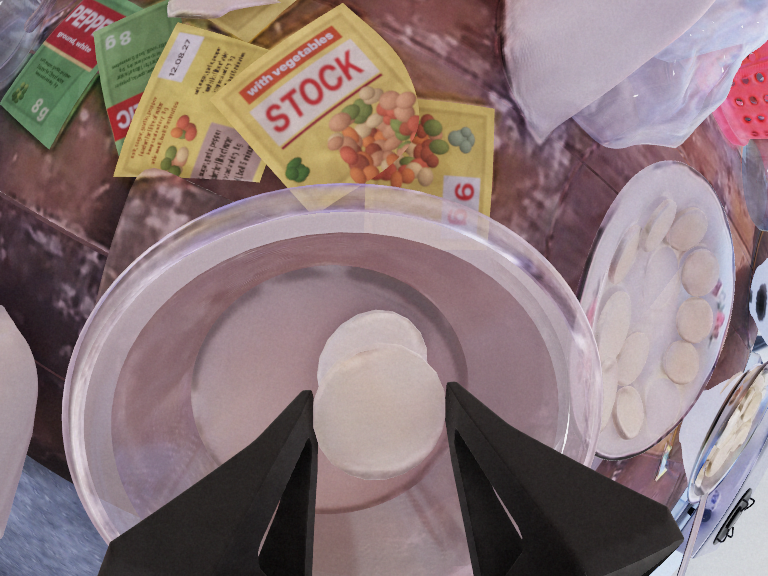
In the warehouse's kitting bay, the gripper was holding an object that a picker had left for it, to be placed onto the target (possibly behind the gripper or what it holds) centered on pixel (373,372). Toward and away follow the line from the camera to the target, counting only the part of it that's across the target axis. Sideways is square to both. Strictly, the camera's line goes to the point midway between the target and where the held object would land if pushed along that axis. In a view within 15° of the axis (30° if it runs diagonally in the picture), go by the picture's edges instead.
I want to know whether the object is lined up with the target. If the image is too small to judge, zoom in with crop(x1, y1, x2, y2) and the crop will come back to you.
crop(210, 230, 480, 500)
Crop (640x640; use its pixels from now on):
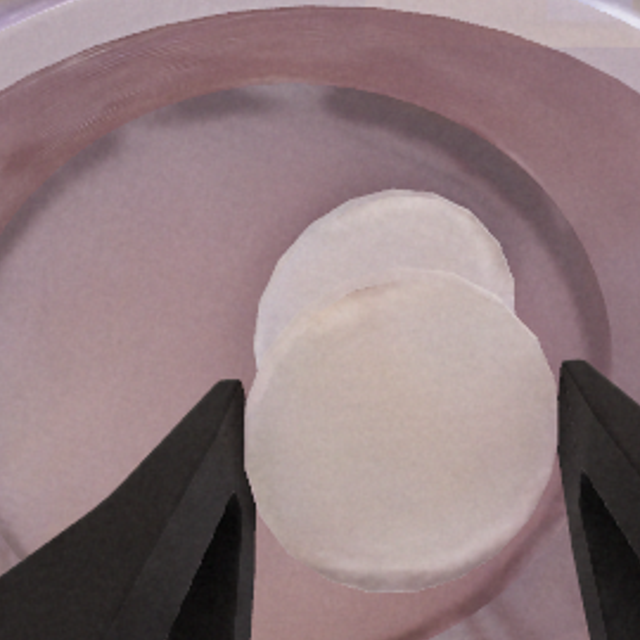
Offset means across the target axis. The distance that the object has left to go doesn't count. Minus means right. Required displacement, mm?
-4.3 mm
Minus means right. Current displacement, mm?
4.3 mm
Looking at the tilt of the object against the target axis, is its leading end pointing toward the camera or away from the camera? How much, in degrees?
Away, 1 degree
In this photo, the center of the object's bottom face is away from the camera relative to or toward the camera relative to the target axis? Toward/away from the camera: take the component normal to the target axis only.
Toward
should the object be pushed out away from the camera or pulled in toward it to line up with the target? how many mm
pushed out away from the camera, 5.2 mm
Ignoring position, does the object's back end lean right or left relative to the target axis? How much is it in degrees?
0 degrees
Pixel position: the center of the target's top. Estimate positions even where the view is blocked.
(388, 338)
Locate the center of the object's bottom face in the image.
(403, 434)
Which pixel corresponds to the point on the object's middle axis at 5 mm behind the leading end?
(411, 452)
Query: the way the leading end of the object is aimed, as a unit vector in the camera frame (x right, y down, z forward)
[-0.22, -0.15, 0.96]
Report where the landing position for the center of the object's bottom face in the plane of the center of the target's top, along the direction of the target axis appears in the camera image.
(355, 324)
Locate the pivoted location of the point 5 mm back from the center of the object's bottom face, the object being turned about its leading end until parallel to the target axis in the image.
(411, 452)
